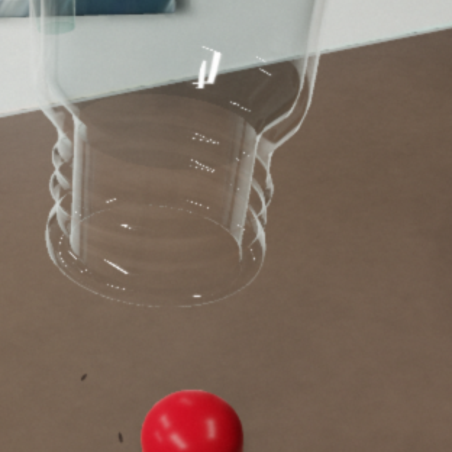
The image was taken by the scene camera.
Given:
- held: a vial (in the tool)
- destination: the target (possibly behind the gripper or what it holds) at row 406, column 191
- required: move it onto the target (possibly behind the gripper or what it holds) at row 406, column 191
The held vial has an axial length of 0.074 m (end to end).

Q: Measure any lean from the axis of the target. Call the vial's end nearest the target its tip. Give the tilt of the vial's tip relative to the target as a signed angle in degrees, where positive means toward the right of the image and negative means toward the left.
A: -8°

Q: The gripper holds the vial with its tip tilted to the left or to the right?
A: The tip is tilted to the left.

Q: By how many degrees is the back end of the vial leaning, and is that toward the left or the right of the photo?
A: 8°, toward the right.

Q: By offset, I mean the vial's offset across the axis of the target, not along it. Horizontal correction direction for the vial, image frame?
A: right

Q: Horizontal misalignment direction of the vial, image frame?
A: left

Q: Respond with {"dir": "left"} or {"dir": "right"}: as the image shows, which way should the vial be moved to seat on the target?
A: {"dir": "right"}

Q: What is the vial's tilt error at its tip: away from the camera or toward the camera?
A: The tip is off by 2° toward the camera.

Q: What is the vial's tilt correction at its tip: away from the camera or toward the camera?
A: The tip needs 2° away from the camera.

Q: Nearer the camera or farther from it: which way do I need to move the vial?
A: Nearer the camera.

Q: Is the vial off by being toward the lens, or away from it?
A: Away from the lens, 2.0 mm.
